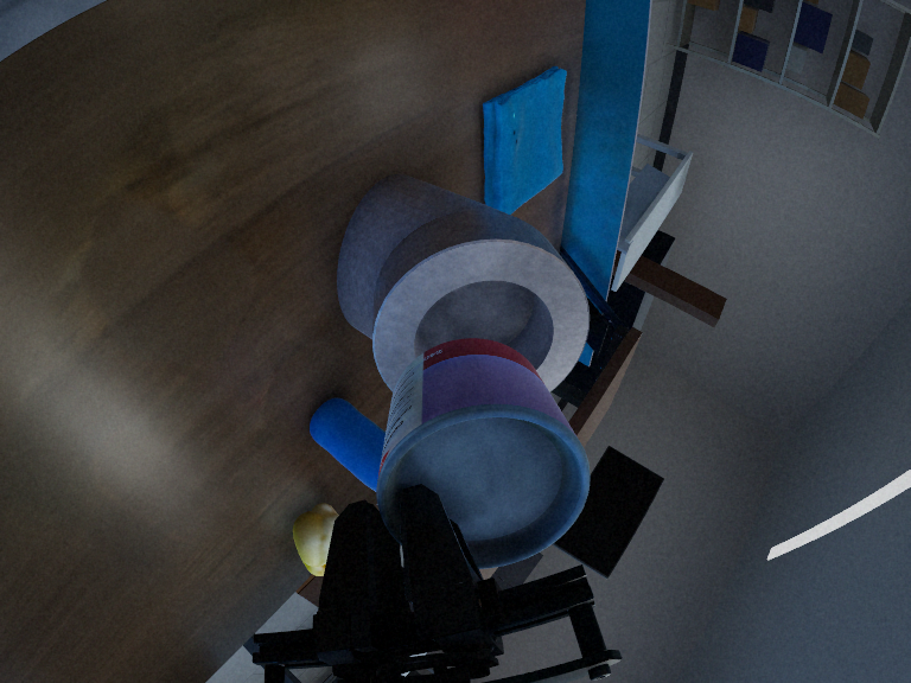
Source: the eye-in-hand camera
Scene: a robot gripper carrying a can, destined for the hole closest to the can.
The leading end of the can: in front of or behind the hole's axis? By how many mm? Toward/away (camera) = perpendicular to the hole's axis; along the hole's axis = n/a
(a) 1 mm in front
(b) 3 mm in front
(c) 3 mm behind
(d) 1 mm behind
c

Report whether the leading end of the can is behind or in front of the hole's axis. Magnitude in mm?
behind, 3 mm

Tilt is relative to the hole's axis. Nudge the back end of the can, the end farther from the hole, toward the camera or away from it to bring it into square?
Away from it

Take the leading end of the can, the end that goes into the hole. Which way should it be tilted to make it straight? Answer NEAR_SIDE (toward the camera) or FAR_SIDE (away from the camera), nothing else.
NEAR_SIDE

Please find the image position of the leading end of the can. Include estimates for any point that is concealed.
[468, 410]

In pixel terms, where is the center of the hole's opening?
[485, 343]

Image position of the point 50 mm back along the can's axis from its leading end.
[484, 490]

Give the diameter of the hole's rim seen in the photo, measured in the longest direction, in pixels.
142 px

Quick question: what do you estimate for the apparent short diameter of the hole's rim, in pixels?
112 px

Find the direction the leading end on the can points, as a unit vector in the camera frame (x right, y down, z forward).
[-0.07, -0.37, 0.93]

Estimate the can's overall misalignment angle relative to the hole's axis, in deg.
15°
